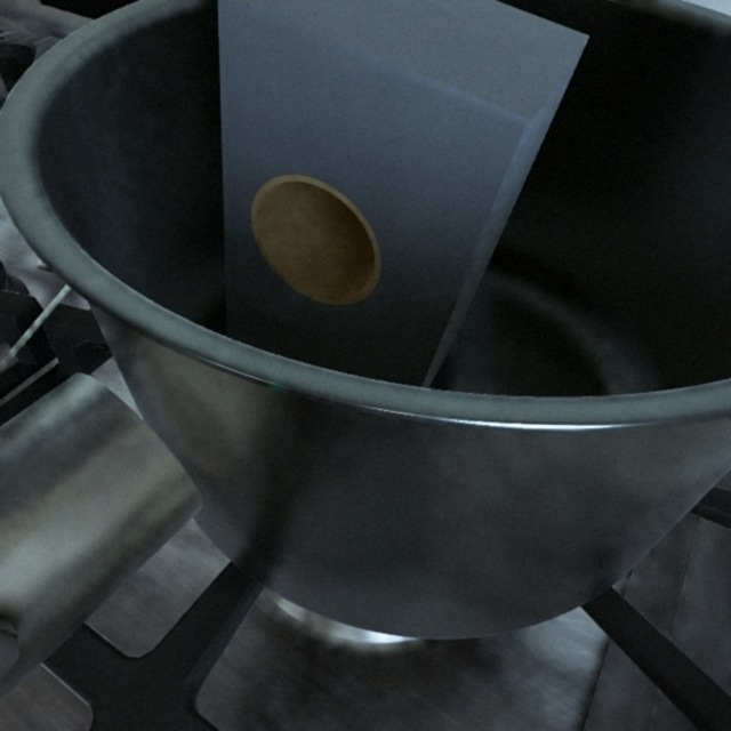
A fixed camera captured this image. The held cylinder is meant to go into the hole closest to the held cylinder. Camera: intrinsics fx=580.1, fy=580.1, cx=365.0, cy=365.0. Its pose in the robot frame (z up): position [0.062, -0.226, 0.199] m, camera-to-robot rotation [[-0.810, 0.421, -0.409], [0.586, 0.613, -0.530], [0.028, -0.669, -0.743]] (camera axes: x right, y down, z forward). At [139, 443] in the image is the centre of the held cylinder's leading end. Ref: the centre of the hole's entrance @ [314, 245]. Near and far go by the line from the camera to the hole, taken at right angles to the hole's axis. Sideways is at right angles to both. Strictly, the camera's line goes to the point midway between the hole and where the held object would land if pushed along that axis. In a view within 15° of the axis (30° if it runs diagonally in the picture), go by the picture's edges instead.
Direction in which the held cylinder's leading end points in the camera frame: [0.61, -0.60, 0.51]
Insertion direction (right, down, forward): [0.44, -0.66, 0.61]
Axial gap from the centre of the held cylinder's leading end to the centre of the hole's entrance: 65 mm
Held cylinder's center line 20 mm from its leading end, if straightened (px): [49, 541]
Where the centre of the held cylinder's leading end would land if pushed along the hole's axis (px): [322, 244]

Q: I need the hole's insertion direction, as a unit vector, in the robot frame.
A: [-0.89, -0.46, 0.00]

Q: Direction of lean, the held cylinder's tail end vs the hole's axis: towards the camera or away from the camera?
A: Away

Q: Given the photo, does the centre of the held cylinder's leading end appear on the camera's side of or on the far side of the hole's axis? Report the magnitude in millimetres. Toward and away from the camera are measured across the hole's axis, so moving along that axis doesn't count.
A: Camera's side, 2 mm

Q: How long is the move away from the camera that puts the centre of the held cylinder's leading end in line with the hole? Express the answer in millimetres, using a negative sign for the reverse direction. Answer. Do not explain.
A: 2

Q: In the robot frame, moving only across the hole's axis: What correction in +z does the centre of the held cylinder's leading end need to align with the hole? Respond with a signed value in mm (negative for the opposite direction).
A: -1

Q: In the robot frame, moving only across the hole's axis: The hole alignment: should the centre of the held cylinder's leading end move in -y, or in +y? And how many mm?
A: -y, 2 mm

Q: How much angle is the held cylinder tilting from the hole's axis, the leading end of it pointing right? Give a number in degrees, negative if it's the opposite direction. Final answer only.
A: 7.9

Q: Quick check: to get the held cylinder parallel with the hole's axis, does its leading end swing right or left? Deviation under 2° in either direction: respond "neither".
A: Left

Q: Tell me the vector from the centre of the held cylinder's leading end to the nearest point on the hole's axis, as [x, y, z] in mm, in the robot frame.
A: [1.1, -2.1, -1.0]

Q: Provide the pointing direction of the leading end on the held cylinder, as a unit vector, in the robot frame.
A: [-0.96, -0.28, 0.04]
